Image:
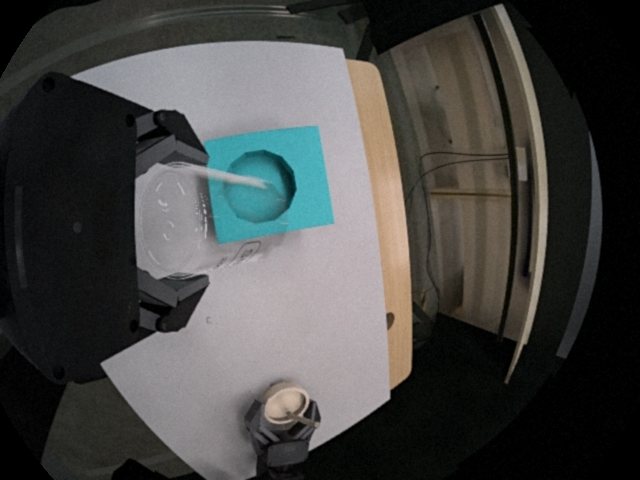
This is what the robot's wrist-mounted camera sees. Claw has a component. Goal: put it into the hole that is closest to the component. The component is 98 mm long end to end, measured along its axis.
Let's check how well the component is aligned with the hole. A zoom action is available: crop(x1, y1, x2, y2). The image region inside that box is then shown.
crop(150, 60, 440, 350)
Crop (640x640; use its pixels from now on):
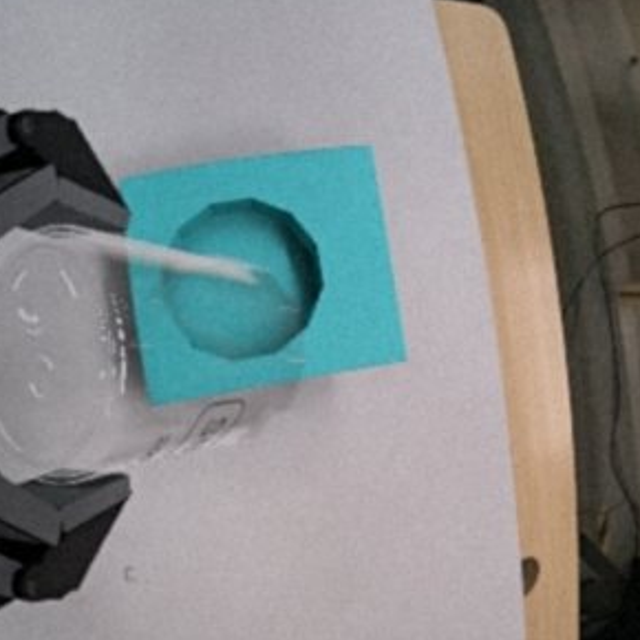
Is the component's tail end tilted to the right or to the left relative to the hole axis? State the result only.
left
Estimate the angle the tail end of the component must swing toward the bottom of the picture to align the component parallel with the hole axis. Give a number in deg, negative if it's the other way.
-1
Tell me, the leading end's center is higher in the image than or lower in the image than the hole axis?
lower
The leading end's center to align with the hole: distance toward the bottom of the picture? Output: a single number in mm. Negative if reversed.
-35
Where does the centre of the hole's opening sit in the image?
[241, 277]
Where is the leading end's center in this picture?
[223, 351]
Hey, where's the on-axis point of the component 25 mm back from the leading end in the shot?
[187, 352]
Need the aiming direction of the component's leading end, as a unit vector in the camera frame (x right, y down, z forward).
[0.30, -0.08, 0.95]
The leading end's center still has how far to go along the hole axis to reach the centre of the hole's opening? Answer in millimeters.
Can't tell exactly when looking along the axis: probably 22 to 48 mm. A side view would help.
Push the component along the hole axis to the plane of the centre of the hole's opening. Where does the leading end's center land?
[225, 352]
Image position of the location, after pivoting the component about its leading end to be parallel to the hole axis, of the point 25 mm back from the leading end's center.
[220, 350]
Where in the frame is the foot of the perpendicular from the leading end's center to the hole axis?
[240, 268]
